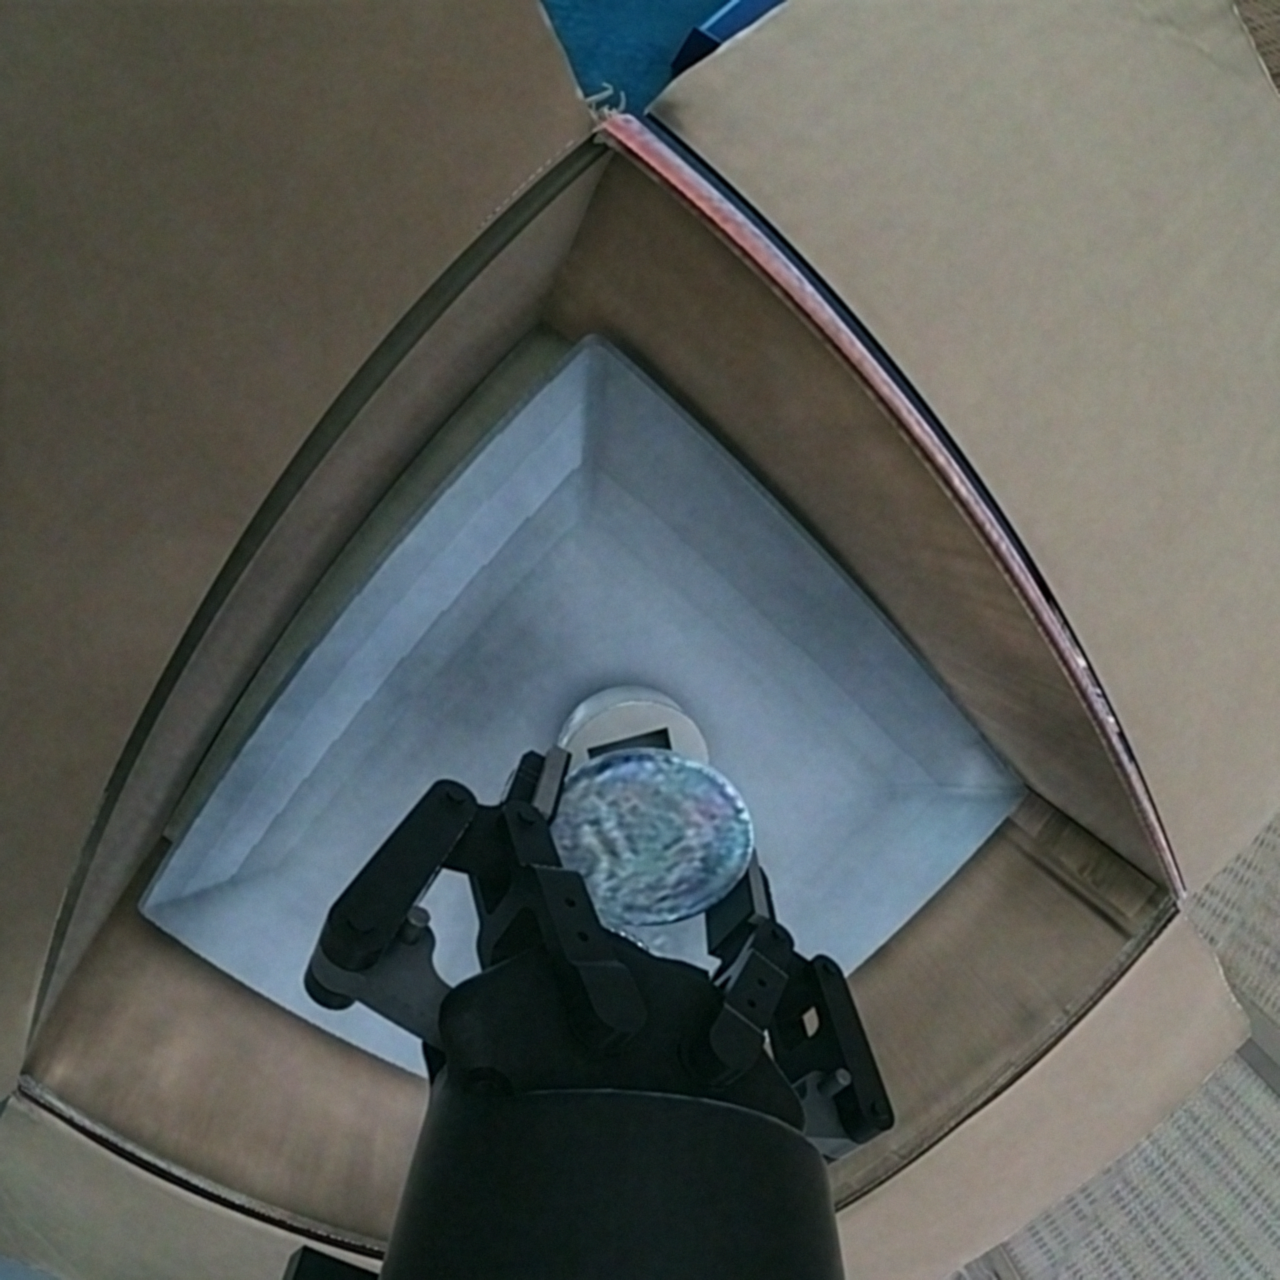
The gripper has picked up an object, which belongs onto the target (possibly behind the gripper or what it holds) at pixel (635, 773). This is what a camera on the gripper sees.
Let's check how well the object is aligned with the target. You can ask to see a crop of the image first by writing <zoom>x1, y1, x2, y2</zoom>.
<zoom>450, 600, 830, 980</zoom>
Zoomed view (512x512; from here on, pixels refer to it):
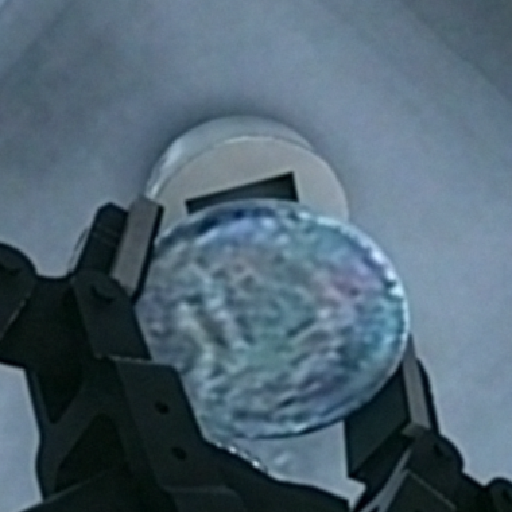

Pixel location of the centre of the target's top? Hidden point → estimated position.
[250, 233]

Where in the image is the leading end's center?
[262, 323]

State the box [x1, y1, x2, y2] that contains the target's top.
[145, 136, 351, 321]

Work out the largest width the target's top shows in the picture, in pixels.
210

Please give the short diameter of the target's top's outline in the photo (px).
180

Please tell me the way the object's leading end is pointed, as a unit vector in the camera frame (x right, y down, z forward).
[0.01, -0.31, 0.95]

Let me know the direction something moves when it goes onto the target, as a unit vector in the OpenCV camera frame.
[-0.20, -0.28, 0.94]

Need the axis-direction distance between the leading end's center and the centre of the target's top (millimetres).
57.0

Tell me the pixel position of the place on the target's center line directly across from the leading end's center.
[298, 347]

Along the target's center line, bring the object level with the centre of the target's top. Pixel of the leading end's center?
[220, 211]

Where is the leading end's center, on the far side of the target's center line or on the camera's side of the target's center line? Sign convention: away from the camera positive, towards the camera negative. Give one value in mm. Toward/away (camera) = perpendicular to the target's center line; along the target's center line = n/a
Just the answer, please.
-10.2

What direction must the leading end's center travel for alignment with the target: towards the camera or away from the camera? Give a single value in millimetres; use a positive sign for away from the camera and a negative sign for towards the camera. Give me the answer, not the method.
10.2

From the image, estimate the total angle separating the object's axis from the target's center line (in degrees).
12
